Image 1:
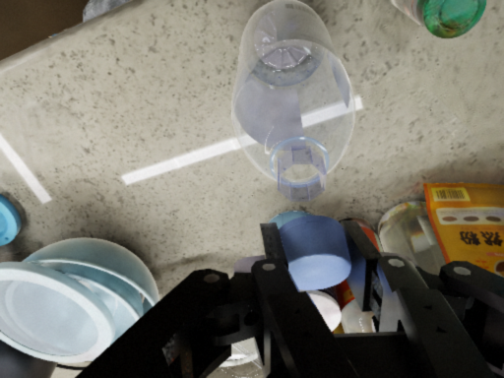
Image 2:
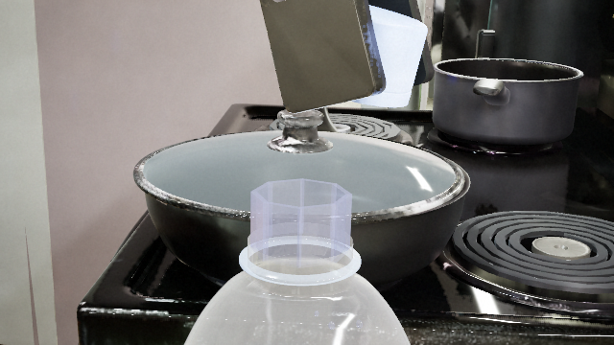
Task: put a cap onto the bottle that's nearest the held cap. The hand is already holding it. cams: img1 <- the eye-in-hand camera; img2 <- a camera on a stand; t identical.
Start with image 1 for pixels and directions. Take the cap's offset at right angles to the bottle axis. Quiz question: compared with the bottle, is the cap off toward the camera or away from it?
Away from it

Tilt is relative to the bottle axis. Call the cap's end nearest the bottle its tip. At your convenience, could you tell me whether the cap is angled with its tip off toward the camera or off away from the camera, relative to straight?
Toward

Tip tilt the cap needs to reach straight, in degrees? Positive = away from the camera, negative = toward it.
+13°
